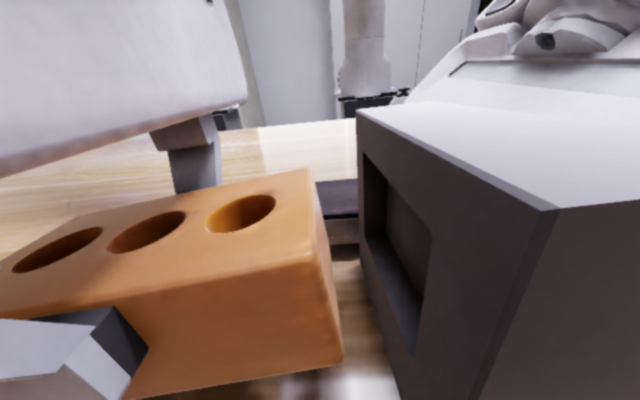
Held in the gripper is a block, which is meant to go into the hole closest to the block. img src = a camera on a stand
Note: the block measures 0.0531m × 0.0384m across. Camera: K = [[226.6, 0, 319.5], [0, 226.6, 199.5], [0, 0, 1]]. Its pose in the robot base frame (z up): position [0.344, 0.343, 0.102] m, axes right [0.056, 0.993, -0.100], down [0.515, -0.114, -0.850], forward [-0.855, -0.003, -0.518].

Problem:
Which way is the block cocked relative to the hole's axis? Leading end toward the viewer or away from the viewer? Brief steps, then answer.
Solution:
If it were straight, the block would be seen about 90° from end-on
It's seen about 94° from end-on
Its back end leans 94 - 90 = 4° away from the viewer, so its leading end points toward the viewer
Answer: Toward
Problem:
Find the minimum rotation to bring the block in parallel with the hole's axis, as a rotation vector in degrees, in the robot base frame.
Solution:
[-6, 0, -1]
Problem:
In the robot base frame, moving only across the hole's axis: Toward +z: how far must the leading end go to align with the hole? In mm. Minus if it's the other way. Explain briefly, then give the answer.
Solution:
Move toward the bottom of the picture ≈ -1.1 mm, along [0.67, 0.00, -0.74]
Move away from the viewer ≈ -2.1 mm, along [-0.74, 0.00, -0.67]
z: -1.1 × -0.74 + -2.1 × -0.67 = 2.2 mm
Answer: 2.2
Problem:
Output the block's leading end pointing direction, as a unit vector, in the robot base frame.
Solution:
[-0.01, 1.00, 0.10]
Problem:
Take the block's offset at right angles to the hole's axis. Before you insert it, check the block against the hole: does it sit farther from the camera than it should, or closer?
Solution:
Farther
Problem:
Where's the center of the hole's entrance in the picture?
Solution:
(382, 235)
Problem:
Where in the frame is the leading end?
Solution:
(325, 245)
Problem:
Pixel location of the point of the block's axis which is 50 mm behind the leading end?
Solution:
(181, 273)
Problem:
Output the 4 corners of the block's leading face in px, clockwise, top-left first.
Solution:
(311, 165), (328, 241), (346, 364), (316, 255)
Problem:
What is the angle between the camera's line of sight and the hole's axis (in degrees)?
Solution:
76°
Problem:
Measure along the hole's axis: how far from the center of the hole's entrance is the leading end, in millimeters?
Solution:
18.7 mm
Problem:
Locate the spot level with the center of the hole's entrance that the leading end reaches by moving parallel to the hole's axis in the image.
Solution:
(381, 239)
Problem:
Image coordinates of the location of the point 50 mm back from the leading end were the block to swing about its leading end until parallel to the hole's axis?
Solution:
(174, 262)
